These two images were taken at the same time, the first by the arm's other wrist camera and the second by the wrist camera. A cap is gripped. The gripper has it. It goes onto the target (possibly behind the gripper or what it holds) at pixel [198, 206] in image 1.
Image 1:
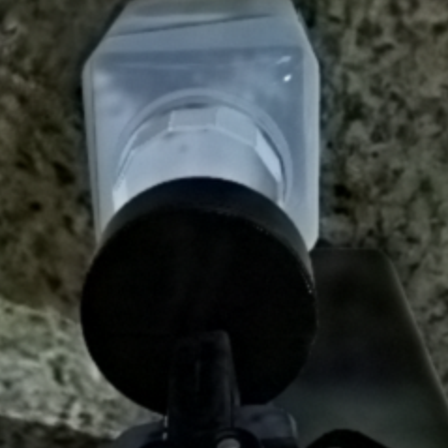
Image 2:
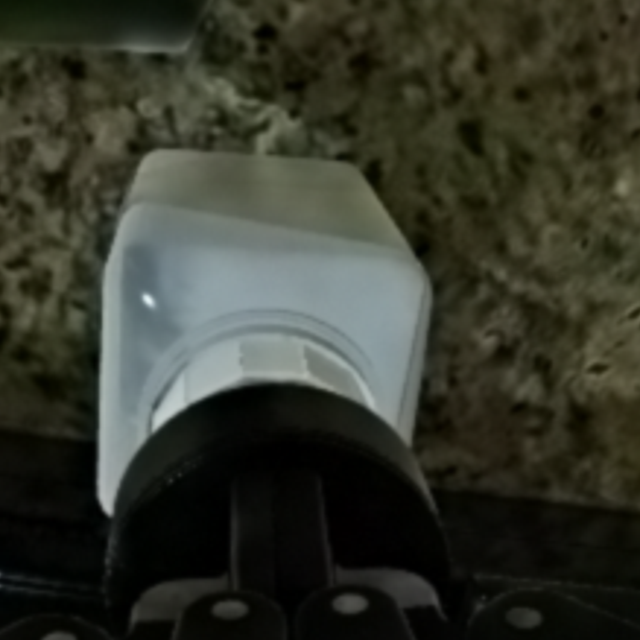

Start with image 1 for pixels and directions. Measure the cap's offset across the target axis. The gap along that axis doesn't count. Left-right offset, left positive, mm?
-3 mm

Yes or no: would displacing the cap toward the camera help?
Yes
